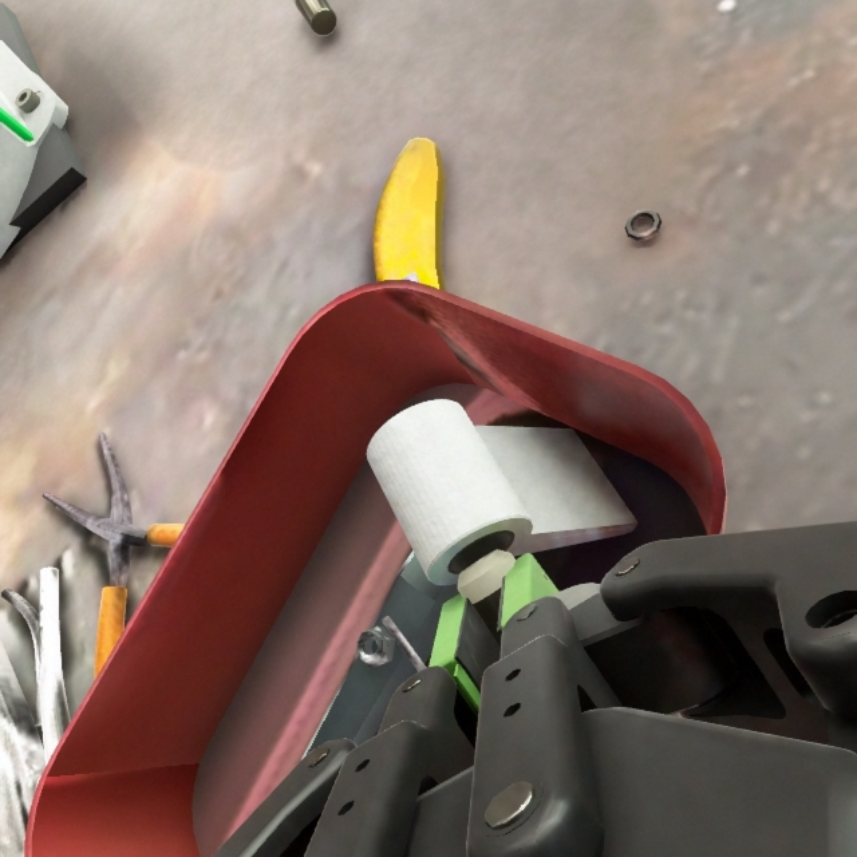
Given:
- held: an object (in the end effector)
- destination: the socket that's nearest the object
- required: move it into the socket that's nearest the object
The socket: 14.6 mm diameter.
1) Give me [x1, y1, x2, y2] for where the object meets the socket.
[400, 480, 550, 630]
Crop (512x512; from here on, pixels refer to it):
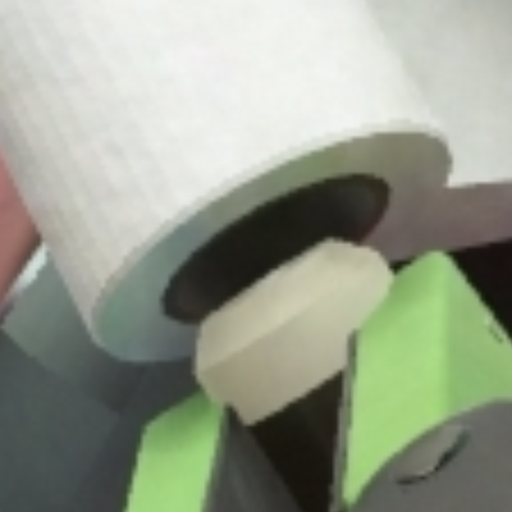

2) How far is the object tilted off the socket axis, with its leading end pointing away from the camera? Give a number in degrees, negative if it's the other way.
-23

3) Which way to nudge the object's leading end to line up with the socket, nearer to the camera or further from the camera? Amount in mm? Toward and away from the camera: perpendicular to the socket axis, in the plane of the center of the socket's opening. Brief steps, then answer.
Leading end at [266, 281], socket at [277, 250]
Gap along the axis ≈ 2.4 mm
Pushed straight in, it lands at [249, 251]
Its miss has a component of 13.0 px nearer to the camera
Scale that way ≈ 5.43 px/mm
Offset = 13.0 / 5.43 = 2.4 mm
=> further, 2.4 mm

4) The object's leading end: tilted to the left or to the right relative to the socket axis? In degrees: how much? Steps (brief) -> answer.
Leading end at [266, 281]
10 mm back along its center line: [352, 414]
If it were straight, that would be at [340, 415]
The difference has a component of 10.5 px to the right
At about 15.8 px/mm, that's 10.5 / 15.8 = 0.7 mm
Its tail end leans asin(0.7 / 10) = 4° that way, so its leading end points to the left
=> left, 4°

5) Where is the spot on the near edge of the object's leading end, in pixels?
[270, 284]

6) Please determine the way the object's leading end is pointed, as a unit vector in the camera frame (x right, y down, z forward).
[-0.54, -0.83, 0.13]

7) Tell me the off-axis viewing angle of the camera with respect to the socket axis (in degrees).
70°

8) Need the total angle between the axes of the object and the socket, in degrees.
23°
